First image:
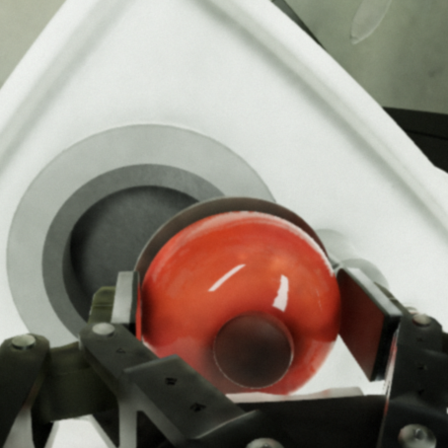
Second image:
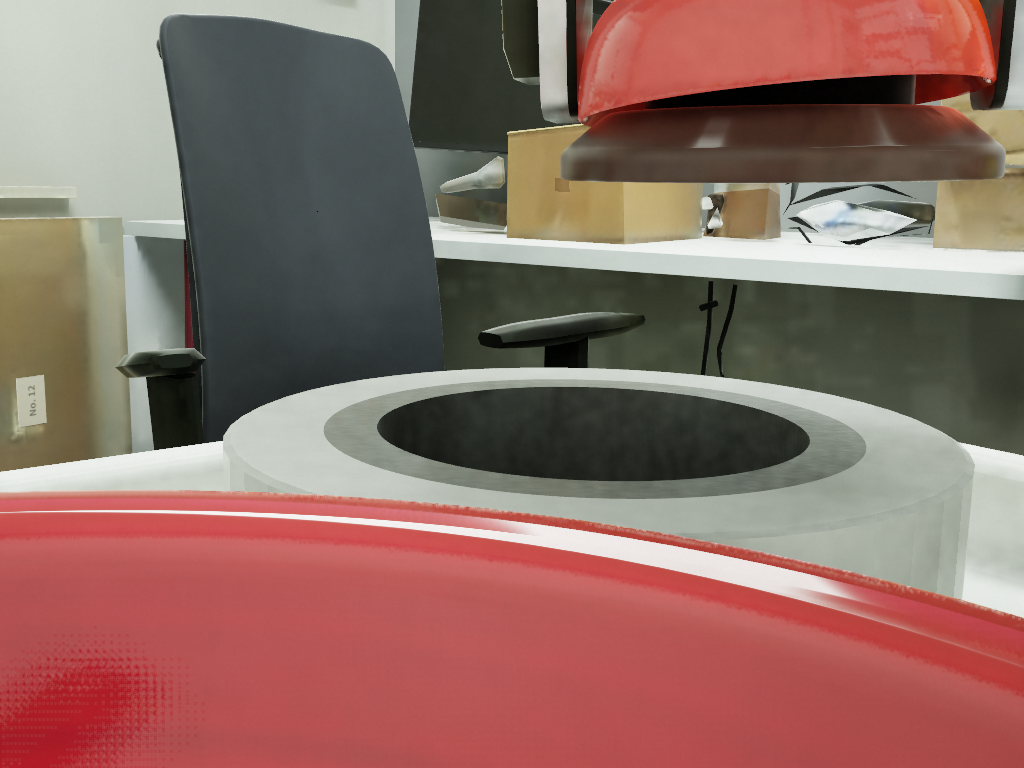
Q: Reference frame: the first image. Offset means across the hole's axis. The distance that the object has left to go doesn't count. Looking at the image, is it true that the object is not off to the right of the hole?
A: No
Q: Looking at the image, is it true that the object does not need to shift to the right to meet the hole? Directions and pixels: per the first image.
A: Yes
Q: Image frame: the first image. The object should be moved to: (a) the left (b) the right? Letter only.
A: a
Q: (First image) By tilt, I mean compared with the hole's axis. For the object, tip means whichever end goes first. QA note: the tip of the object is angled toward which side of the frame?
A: Right
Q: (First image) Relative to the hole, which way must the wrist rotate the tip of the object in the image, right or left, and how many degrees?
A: Left, 2 degrees
